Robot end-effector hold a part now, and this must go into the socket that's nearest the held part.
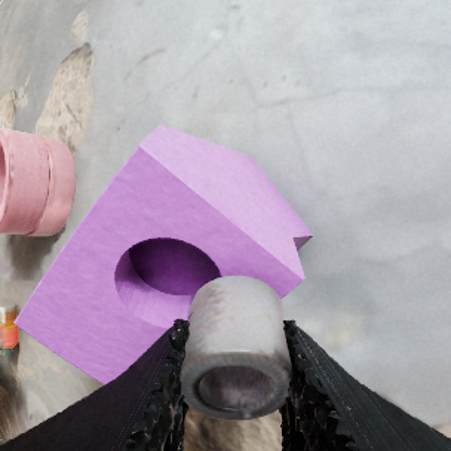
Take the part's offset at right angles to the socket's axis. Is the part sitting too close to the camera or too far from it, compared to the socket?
Too far
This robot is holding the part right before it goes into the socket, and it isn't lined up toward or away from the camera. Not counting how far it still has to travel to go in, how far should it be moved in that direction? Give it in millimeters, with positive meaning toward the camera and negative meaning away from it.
+5.5 mm
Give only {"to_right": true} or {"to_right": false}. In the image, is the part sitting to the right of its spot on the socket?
{"to_right": true}
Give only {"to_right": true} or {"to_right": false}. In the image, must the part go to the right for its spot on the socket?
{"to_right": false}
